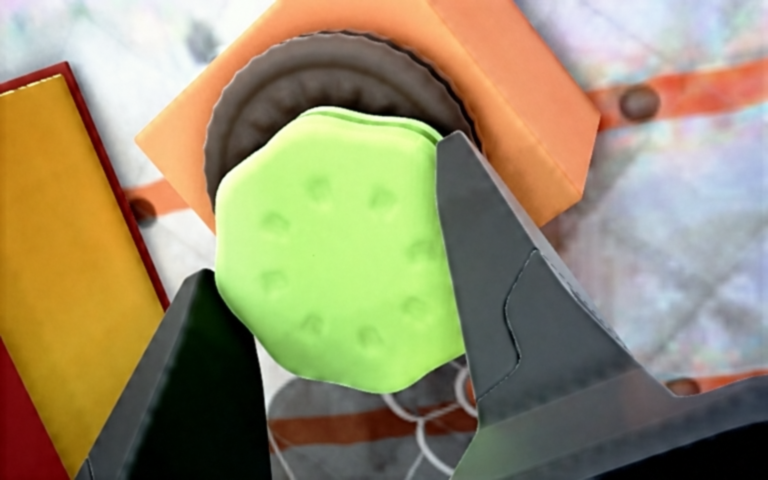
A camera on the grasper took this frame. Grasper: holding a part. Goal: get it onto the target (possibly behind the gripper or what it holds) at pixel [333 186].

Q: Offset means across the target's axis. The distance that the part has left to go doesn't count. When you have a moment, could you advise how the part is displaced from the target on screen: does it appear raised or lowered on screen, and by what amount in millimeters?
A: Lowered, 8.5 mm
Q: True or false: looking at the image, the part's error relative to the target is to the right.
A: True
